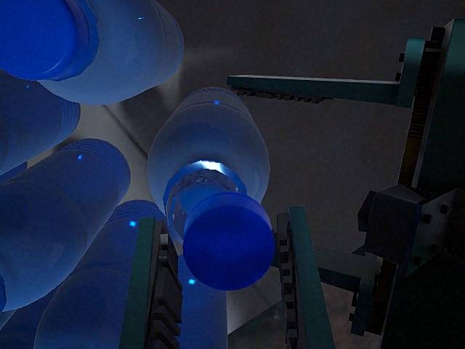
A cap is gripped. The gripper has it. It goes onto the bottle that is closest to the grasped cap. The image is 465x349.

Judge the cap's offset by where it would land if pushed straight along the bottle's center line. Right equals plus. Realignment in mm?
-7.8 mm
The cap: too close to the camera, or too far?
Too far
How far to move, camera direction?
4.6 mm toward the camera.
